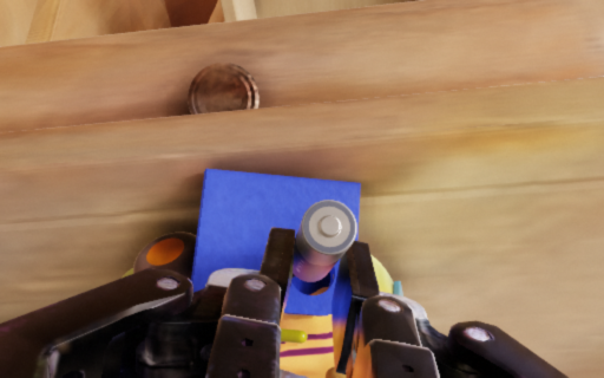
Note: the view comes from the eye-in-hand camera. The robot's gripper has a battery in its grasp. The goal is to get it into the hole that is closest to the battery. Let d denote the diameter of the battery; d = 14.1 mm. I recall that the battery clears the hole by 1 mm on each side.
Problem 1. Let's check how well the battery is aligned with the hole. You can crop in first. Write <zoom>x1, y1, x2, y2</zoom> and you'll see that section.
<zoom>250, 200, 370, 320</zoom>
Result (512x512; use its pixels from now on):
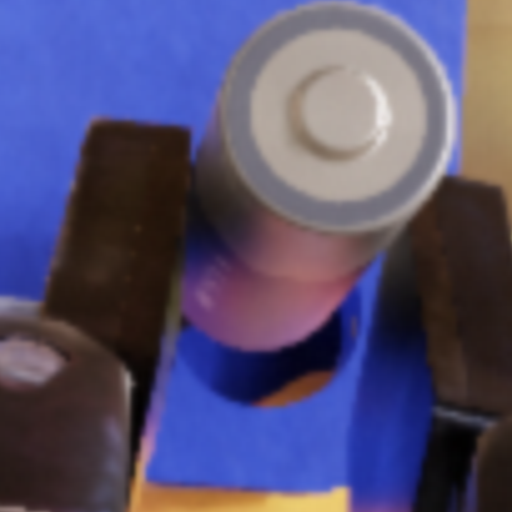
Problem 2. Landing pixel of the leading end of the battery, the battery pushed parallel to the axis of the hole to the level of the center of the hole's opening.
(238, 290)
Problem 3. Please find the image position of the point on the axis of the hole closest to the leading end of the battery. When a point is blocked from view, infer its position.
(284, 279)
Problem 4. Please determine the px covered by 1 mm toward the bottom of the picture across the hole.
12.1
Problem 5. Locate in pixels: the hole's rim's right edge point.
(362, 310)
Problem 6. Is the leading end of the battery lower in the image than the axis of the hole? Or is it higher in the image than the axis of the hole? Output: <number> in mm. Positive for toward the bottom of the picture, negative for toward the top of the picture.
-1.5
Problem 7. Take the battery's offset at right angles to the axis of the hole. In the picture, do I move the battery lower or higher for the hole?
Move it lower in the picture.
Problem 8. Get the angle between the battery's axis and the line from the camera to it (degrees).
11.3 deg
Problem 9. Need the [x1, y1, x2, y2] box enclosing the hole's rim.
[168, 213, 361, 406]
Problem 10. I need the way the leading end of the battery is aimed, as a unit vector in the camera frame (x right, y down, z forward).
[-0.08, 0.29, 0.95]
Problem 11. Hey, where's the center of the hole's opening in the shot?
(265, 309)
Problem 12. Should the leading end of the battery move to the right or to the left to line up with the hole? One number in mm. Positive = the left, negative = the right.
-2.2
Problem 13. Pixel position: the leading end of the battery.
(255, 259)
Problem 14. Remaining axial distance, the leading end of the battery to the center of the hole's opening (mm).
Hard to tell when looking along the axis: about 13 to 35 mm. A look from the side would help.
